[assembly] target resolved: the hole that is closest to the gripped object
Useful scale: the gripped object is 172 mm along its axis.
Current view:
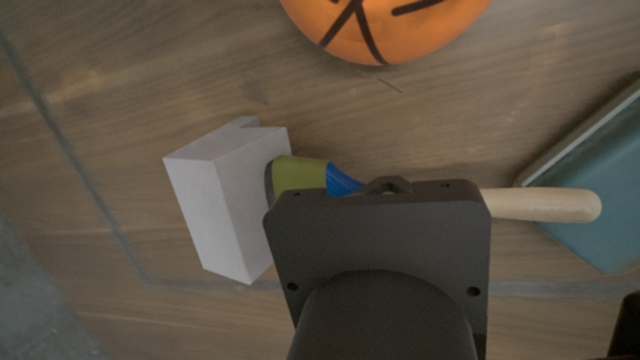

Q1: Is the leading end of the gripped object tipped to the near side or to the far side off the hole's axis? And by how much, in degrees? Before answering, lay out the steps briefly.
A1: Leading end at [286, 192]
50 mm back along its center line: [351, 193]
If it were straight, that would be at [348, 199]
The difference has a component of 3.3 px to the far side
At about 0.72 px/mm, that's 3.3 / 0.72 = 4.6 mm
Its tail end leans asin(4.6 / 50) = 5° that way, so its leading end points to the near side
So: 5° to the near side
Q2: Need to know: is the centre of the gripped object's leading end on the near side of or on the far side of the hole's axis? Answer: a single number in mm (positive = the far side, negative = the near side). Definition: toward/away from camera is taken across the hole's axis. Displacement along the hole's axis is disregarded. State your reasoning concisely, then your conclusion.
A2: Leading end at [286, 192], hole at [280, 196]
Gap along the axis ≈ 2.9 mm
Pushed straight in, it lands at [282, 191]
Its miss has a component of 2.0 px to the far side
Scale that way ≈ 0.9 px/mm
Offset = 2.0 / 0.9 = 2.2 mm
So: 2.2
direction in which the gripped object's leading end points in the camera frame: [-0.89, 0.00, 0.46]
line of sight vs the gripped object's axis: 57°
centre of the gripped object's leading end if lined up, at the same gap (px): [283, 196]
